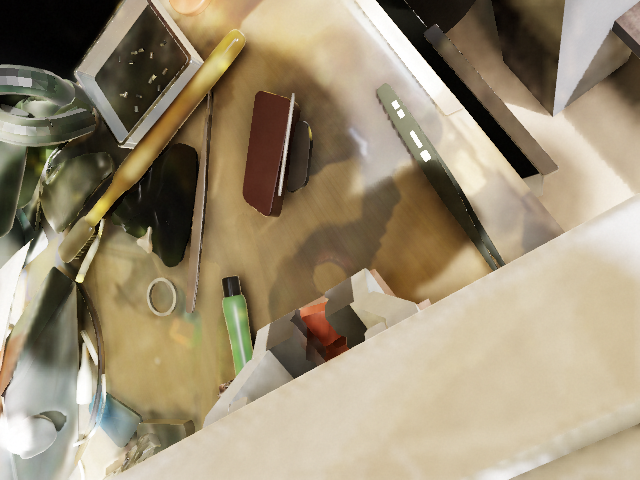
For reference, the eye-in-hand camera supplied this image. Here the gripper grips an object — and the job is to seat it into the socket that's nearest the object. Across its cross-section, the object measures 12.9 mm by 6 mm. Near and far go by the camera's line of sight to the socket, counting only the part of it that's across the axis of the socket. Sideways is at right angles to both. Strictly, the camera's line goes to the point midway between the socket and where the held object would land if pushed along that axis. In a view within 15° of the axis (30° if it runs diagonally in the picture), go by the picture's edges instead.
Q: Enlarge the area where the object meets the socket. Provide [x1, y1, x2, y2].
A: [290, 280, 390, 380]
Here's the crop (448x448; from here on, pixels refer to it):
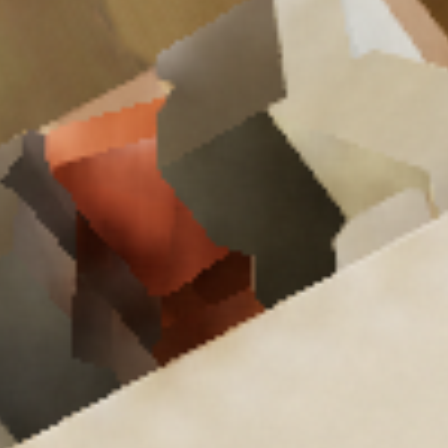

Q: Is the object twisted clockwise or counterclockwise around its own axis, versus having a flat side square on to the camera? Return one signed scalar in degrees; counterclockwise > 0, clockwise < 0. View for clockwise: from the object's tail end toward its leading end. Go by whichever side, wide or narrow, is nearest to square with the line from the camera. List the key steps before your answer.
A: Across its leading end, its midline runs from (151, 290) to (289, 194)
Square to the camera, that would run from (157, 302) to (283, 183)
So it's rolled about 16° clockwise
=> -16

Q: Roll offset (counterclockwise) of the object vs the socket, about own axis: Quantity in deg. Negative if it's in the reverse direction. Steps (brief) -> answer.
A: Across its leading end, its midline runs from (151, 290) to (289, 194)
Matched to the socket, that would run from (151, 276) to (290, 208)
So it's rolled about 15° counterclockwise
=> 15

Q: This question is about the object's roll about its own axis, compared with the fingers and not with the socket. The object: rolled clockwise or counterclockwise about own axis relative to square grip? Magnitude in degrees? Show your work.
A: Across its leading end, its midline runs from (151, 290) to (289, 194)
Square in the fingers, that would run from (151, 285) to (290, 199)
So it's rolled about 5° counterclockwise
=> Counterclockwise, 5°

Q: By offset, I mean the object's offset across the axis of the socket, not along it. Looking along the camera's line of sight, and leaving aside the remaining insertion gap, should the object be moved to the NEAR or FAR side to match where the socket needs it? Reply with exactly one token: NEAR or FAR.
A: FAR

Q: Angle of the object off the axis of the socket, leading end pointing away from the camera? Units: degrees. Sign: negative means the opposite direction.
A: 2

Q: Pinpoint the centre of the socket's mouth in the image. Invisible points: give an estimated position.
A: (222, 262)

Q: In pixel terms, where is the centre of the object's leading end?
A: (220, 242)

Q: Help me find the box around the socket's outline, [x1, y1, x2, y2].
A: [136, 194, 310, 332]

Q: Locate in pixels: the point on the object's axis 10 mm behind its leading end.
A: (136, 150)

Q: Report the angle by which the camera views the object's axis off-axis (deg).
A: 59°

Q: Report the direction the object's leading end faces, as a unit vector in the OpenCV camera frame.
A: [0.60, 0.72, 0.35]

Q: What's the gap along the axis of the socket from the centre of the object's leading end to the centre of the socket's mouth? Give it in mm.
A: 3.2 mm

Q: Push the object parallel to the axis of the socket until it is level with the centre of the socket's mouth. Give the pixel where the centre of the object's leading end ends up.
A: (245, 272)
